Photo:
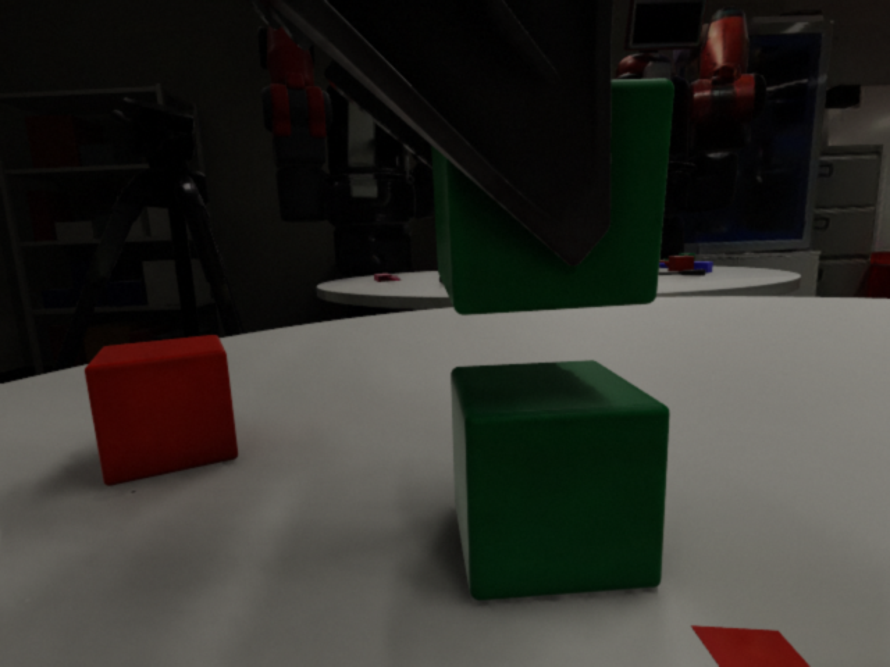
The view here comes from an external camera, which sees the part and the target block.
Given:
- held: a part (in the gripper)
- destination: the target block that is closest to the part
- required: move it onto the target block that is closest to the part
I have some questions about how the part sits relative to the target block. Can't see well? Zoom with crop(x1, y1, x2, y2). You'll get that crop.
crop(300, 120, 730, 550)
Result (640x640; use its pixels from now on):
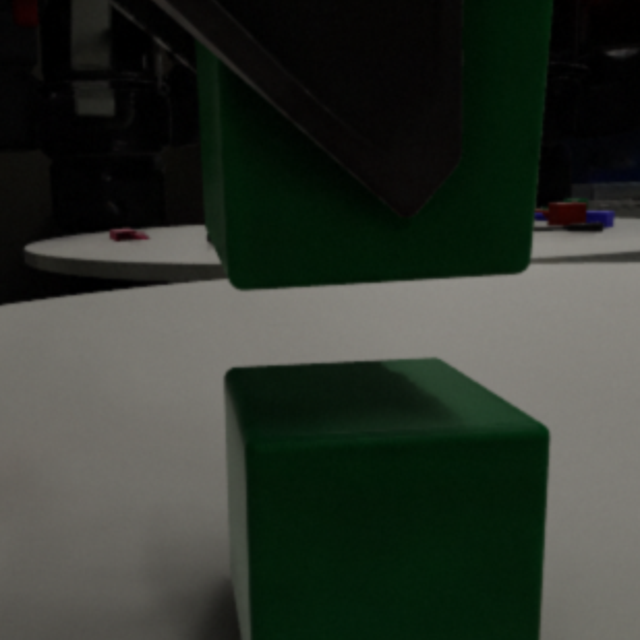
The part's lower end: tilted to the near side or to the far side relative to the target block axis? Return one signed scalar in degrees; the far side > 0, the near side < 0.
+8
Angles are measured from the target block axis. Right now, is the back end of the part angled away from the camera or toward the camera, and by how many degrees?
Toward the camera, 8 degrees
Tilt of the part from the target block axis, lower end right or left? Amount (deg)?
Left, 1°
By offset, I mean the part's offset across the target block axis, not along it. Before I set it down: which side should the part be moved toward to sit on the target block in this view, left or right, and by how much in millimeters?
Right, 3.1 millimeters
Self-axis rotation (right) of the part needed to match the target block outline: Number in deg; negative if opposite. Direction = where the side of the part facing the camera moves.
-1
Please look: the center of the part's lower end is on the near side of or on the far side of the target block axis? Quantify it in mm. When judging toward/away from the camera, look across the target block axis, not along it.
Far side, 4.2 mm
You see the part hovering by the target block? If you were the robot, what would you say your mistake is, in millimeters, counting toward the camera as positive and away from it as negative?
-4.2 mm
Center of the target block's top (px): [361, 389]
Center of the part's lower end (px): [344, 252]
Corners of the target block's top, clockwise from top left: [224, 366], [440, 354], [552, 421], [247, 439]
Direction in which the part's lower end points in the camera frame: [0.04, 0.95, 0.31]
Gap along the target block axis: 26.0 mm
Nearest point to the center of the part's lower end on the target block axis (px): [361, 253]
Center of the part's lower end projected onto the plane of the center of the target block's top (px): [345, 383]
